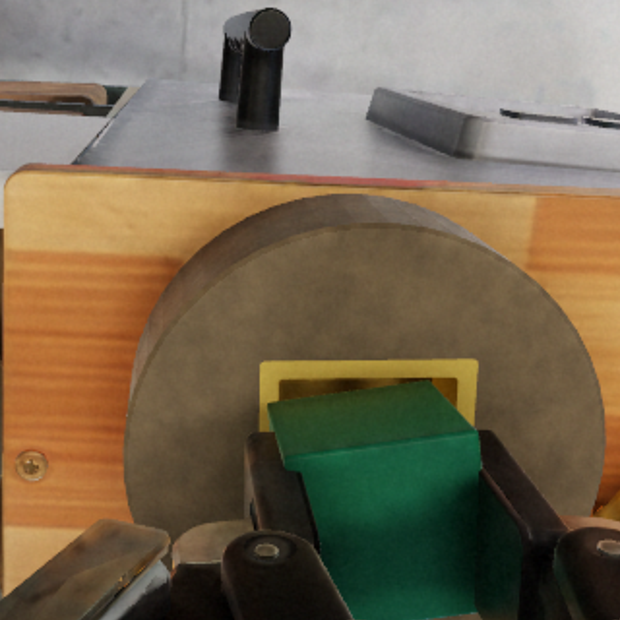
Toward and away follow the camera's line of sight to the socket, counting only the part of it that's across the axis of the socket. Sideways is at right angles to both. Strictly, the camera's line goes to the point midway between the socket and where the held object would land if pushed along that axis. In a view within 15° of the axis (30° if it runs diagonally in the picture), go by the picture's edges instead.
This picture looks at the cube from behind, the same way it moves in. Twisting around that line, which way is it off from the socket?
Counterclockwise.

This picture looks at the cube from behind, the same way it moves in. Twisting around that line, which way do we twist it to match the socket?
Clockwise.

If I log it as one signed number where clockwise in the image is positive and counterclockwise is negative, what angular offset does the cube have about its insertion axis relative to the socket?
-7°

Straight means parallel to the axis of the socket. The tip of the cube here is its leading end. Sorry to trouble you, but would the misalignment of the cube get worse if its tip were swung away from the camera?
Yes

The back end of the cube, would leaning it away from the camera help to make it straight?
Yes

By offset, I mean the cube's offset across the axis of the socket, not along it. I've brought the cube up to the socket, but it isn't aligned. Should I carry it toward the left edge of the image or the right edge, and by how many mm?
The right edge, 1.9 mm

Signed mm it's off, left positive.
1.9 mm

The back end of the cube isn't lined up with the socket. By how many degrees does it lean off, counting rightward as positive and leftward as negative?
+2°
